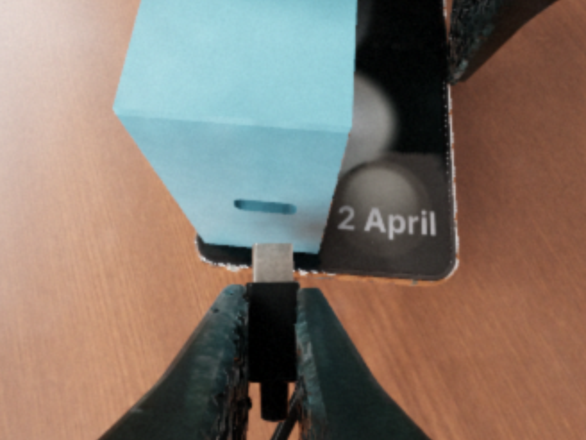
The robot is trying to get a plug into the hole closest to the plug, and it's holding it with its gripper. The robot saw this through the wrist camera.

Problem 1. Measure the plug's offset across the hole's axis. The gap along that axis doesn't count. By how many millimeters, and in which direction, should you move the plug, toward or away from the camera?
5.2 mm toward the camera
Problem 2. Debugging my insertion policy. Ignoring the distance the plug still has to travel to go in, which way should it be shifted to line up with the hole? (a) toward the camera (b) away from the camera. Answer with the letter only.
a
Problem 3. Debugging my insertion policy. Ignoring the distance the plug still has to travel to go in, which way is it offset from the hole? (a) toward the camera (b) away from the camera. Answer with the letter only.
b
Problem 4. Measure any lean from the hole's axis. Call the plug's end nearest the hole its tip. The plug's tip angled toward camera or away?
toward
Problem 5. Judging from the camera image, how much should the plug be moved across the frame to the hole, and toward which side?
2.2 mm toward the left
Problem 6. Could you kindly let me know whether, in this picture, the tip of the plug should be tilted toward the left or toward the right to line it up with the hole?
The tip should be tilted toward the right.
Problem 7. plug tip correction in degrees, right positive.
7
